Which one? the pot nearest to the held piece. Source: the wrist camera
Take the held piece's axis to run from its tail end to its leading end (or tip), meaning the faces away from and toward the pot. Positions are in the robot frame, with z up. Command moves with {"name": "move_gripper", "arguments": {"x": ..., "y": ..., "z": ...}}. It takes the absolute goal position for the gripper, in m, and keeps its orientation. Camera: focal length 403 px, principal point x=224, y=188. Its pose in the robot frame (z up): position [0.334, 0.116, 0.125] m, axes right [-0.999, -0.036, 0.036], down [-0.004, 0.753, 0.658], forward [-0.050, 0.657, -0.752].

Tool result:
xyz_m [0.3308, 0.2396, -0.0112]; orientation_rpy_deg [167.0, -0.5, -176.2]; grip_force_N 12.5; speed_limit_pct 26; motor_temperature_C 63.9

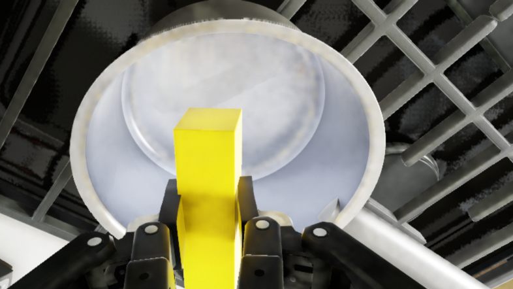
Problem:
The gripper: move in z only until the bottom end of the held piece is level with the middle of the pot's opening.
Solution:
{"name": "move_gripper", "arguments": {"x": 0.3308, "y": 0.2396, "z": -0.0256}}
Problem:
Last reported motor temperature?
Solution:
63.9 C
